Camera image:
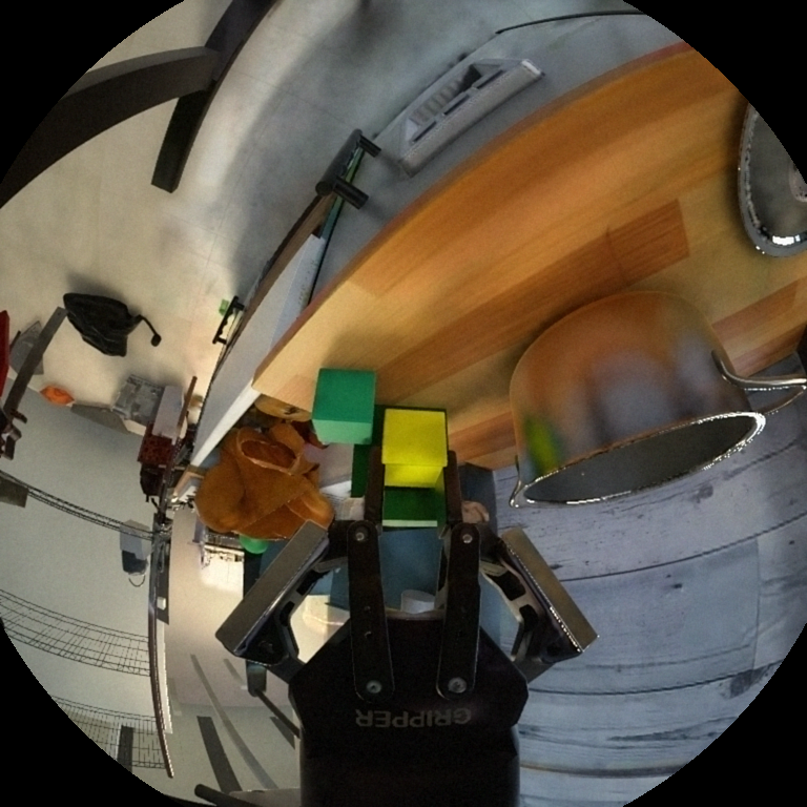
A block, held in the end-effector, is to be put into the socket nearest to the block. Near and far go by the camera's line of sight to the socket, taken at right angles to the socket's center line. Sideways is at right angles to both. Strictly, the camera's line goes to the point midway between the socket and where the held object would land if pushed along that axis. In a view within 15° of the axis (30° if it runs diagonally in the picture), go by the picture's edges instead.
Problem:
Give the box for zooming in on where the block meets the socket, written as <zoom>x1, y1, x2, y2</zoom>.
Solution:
<zoom>340, 390, 450, 500</zoom>
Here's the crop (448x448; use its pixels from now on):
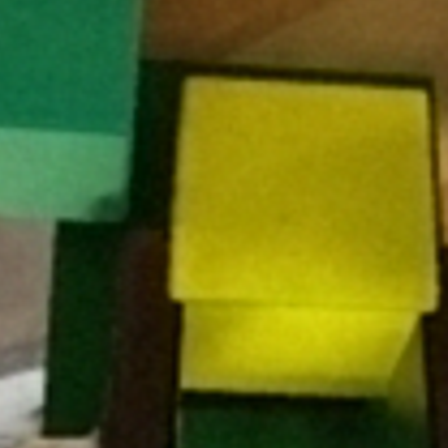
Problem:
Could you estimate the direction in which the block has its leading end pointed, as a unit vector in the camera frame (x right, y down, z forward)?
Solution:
[-0.07, 0.57, 0.82]
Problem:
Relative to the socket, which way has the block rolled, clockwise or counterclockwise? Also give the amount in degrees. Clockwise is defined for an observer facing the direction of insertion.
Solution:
2° clockwise
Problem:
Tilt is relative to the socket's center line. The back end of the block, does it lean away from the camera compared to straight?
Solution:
Yes
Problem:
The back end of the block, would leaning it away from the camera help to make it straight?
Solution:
No
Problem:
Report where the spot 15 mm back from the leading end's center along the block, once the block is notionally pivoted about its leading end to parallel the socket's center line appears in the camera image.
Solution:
[299, 254]
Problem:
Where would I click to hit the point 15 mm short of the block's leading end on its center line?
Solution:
[293, 242]
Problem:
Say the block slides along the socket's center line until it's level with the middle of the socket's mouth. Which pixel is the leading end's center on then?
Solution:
[276, 307]
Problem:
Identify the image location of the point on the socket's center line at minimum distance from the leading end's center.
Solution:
[285, 288]
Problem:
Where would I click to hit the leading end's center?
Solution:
[282, 292]
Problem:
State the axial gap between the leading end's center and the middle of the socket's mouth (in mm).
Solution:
6.7
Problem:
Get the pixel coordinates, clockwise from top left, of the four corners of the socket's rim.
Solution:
[170, 195], [384, 206], [391, 413], [163, 406]
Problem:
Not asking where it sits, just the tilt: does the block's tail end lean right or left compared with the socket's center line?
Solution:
left
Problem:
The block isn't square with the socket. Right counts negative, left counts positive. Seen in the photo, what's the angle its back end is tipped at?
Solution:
5°
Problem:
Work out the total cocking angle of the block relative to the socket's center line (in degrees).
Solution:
7
